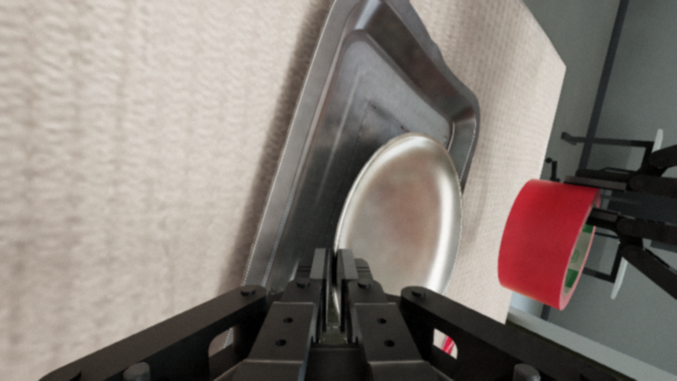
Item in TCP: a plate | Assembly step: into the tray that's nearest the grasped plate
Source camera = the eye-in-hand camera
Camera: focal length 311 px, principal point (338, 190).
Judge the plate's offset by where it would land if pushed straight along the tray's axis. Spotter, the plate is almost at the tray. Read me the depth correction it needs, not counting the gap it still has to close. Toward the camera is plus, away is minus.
+7.6 mm
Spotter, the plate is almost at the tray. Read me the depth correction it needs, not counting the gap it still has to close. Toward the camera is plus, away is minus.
+7.6 mm
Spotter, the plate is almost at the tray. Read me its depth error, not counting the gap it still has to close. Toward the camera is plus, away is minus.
-7.6 mm
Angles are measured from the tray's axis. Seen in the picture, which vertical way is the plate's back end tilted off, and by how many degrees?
Up, 5°
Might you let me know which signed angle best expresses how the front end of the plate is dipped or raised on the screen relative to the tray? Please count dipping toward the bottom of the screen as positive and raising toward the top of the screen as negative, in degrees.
+5°
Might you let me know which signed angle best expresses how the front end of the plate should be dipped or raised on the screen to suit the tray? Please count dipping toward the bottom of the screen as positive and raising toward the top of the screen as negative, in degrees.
-5°
